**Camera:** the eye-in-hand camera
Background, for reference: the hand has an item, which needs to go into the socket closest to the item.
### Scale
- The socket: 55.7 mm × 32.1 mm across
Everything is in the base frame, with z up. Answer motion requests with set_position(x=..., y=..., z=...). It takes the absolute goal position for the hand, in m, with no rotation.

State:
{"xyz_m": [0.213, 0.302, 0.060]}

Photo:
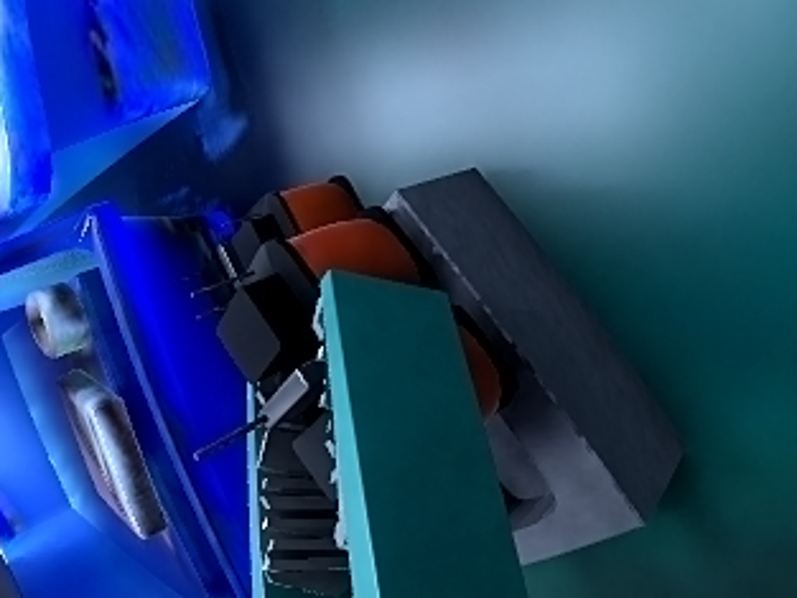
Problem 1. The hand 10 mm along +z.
set_position(x=0.213, y=0.302, z=0.070)
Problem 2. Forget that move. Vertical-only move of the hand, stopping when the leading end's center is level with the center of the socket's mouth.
set_position(x=0.213, y=0.302, z=0.055)
